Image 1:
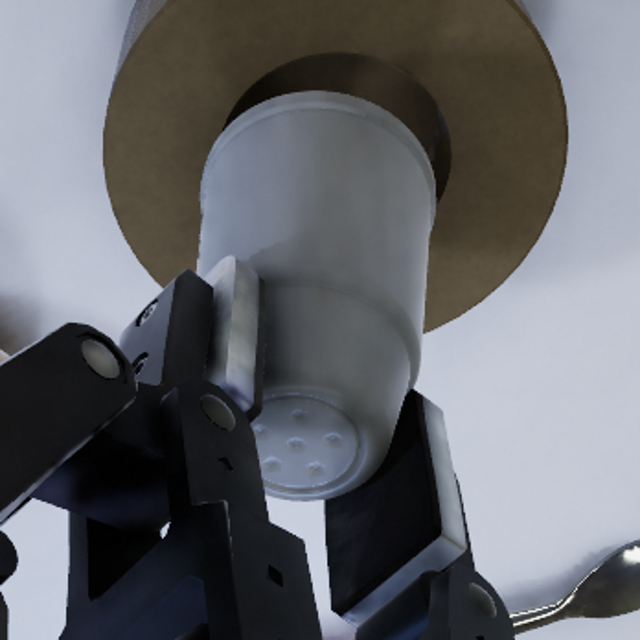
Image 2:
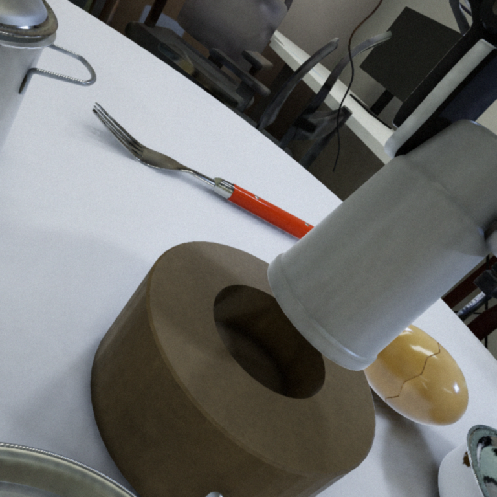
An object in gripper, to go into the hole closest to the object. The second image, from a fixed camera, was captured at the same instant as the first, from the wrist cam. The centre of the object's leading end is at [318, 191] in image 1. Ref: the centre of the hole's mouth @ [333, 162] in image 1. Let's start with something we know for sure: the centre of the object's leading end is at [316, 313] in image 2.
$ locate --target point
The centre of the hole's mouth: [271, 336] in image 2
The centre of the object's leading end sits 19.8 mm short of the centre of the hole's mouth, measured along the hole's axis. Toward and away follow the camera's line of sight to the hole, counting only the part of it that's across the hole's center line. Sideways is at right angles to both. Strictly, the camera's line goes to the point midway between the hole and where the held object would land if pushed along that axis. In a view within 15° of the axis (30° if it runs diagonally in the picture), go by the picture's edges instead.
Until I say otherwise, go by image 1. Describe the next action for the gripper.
Swing the object's tail end 6 degrees to the right and 4 degrees toward the viewer, pivoting on its leading end. Shift the object 3.7 mm to the right and 4.2 mm away from the viewer. Then push it straight in.

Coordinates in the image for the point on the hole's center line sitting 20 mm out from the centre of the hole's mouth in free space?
[339, 208]

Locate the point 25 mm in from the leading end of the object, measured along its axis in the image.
[311, 266]

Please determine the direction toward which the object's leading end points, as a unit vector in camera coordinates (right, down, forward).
[0.11, -0.59, 0.80]

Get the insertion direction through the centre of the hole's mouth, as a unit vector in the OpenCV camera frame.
[0.02, -0.51, 0.86]

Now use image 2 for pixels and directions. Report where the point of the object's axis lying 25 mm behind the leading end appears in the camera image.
[373, 263]

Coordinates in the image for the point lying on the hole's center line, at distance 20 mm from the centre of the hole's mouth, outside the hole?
[306, 300]

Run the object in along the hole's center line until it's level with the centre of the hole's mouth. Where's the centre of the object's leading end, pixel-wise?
[279, 349]

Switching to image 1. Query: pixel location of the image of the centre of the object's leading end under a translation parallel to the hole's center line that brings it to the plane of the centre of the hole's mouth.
[313, 146]
